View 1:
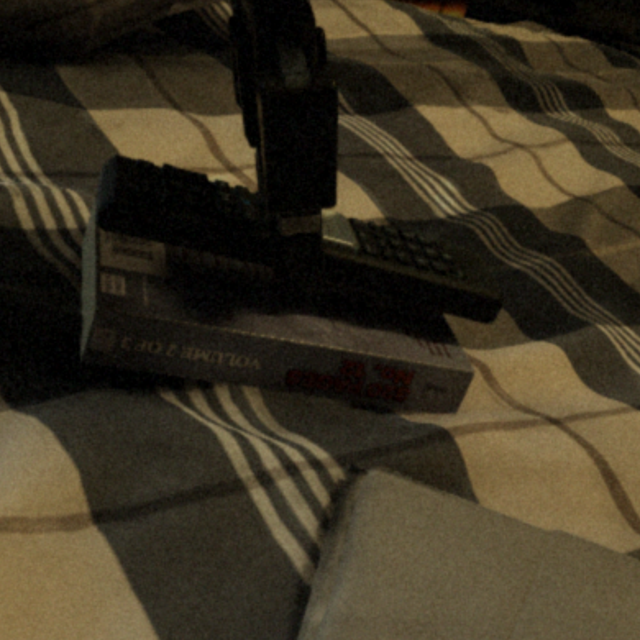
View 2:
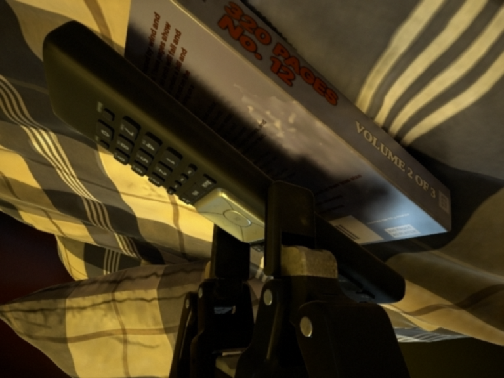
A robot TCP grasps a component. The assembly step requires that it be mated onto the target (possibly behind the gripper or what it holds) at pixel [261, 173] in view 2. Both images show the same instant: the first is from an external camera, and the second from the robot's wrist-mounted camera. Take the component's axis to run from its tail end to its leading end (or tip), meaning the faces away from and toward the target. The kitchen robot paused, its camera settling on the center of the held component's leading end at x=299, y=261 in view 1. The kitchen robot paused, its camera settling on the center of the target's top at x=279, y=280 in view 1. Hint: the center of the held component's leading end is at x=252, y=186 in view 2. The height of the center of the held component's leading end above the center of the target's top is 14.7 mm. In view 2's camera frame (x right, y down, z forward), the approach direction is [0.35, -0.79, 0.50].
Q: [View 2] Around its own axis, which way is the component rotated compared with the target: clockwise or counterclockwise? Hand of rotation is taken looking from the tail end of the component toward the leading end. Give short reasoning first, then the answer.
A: Across its leading end, its midline runs from x=82, y=60 to x=366, y=271
Matched to the target, that would run from x=83, y=66 to x=371, y=271
So it's rolled about 2° clockwise
Answer: Clockwise
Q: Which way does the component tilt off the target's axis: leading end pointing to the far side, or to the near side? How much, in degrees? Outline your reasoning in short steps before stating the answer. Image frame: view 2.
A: Leading end at x=252, y=186
20 mm back along its center line: x=236, y=218
If it were straight, that would be at x=237, y=219
The difference has a component of 0.2 px to the near side
At about 0.82 px/mm, that's 0.2 / 0.82 = 0.2 mm
Its tail end leans asin(0.2 / 20) = 1° that way, so its leading end points to the far side
Answer: Far side, 1°
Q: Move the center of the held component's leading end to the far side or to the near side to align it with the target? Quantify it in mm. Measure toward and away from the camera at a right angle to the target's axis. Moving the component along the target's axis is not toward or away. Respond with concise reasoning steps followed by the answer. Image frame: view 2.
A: View 2: leading end at x=252, y=186, target at x=261, y=173
View 1: leading end at x=299, y=261, target at x=279, y=280
Let g be the gap along the axis, d the offset away from view 2's camera, and s the offset to the right in view 2
s ≈ -1.6 mm
In view 2 it looks 8.0 mm out along the axis: 0.83 g + 0.56 d = 8.0
In view 1 it looks 5.7 mm across the axis (right is positive): -0.61 d - 0.79 s = 5.7
Solving: g = 14.5 mm, d = -7.3 mm
Answer: Far side, 7.3 mm
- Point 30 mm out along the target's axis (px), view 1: x=299, y=224
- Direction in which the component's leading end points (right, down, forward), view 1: [-0.36, 0.85, 0.37]
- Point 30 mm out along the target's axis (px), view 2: x=241, y=218
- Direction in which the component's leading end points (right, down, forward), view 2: [0.38, -0.77, 0.52]
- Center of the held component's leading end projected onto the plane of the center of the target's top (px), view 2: x=261, y=165
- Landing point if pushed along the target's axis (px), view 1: x=289, y=288
